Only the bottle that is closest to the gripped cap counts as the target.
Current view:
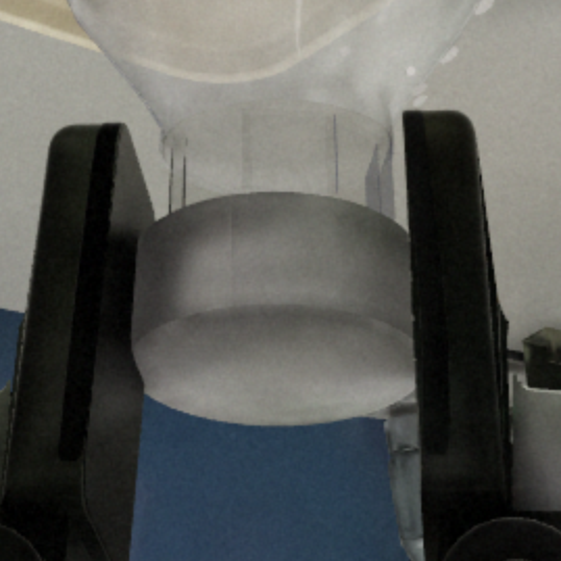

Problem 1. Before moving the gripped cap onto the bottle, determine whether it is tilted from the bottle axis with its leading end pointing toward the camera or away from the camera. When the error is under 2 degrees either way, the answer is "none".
away

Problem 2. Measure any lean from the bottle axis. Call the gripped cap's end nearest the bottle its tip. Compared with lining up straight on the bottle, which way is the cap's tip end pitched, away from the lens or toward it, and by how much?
Away from the lens, 6°

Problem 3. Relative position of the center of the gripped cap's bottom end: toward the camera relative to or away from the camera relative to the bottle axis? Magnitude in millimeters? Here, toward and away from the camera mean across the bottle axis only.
toward, 0.2 mm
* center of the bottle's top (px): (277, 231)
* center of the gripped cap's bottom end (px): (275, 258)
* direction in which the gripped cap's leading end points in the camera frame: [0.02, -0.77, 0.64]
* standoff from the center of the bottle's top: 3.0 mm
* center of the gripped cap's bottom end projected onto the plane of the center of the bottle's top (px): (275, 230)
